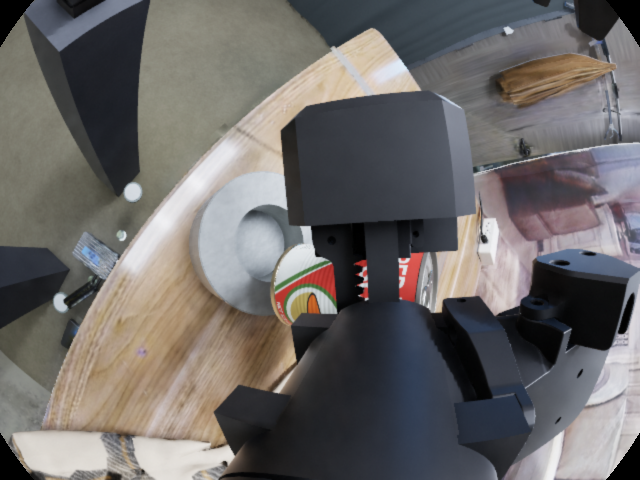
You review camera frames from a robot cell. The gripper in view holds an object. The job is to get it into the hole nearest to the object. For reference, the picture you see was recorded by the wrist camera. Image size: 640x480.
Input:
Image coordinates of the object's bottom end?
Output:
x=299, y=285
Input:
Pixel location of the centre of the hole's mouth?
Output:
x=271, y=242
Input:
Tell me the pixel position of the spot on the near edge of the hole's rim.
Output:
x=234, y=238
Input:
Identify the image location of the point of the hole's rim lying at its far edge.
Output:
x=303, y=246
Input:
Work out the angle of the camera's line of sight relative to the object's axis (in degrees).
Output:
52°
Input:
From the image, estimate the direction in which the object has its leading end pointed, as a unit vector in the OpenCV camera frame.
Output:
[-0.83, -0.01, 0.56]
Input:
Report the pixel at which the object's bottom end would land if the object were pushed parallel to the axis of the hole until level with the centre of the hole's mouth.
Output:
x=282, y=281
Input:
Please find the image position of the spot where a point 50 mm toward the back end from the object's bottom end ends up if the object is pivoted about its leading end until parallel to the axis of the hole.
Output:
x=341, y=293
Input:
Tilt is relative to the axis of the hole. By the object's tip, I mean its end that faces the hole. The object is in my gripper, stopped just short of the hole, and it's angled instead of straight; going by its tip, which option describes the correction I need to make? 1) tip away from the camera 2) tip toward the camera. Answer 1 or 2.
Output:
1
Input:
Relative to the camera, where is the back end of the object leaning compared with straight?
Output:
Away from the camera
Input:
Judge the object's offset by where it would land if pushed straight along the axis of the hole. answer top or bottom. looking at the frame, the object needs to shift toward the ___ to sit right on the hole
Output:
top
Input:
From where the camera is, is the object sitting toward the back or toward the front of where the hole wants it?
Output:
back
